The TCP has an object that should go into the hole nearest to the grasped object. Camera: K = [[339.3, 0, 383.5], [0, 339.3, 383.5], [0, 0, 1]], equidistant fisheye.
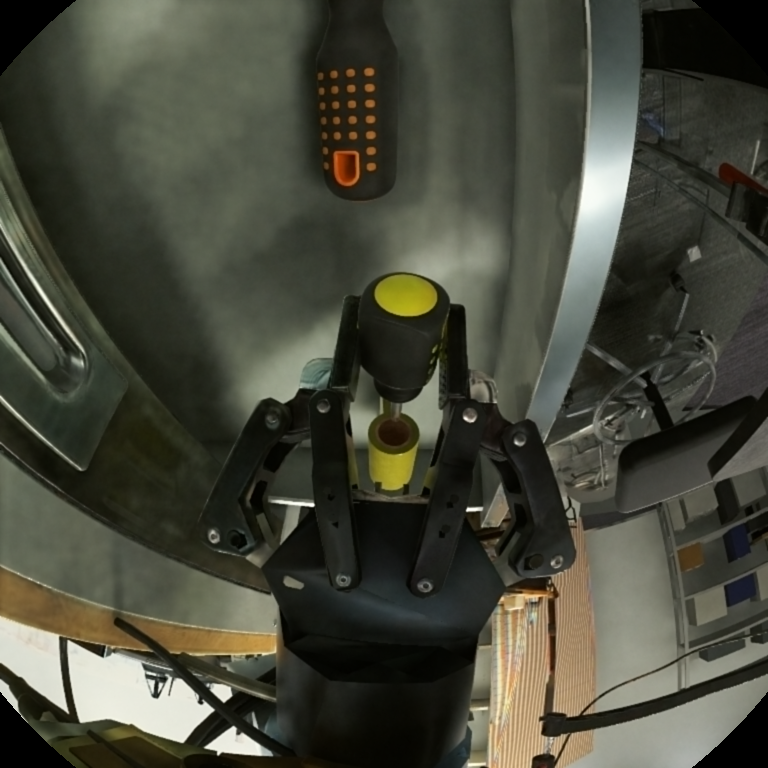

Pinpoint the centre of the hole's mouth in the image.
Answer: (393, 432)
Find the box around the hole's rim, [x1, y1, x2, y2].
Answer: [378, 419, 409, 445]
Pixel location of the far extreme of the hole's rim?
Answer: (395, 419)
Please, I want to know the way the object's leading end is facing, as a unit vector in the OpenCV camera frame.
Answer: [-0.01, 0.53, 0.85]
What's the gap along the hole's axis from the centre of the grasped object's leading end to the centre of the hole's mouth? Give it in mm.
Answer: 13.2 mm
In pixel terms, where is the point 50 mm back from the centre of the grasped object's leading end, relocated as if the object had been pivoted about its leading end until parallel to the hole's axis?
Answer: (399, 361)
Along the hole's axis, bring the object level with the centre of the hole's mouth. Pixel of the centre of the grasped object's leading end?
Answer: (394, 432)
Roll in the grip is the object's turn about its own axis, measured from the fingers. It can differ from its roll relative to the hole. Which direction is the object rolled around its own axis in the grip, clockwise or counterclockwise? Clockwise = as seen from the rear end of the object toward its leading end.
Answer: Clockwise
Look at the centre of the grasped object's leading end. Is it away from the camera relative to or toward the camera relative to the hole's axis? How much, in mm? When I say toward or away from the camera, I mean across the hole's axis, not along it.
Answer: Toward, 0.5 mm
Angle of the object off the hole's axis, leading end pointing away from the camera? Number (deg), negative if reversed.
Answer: +8.3
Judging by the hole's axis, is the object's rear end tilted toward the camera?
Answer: Yes
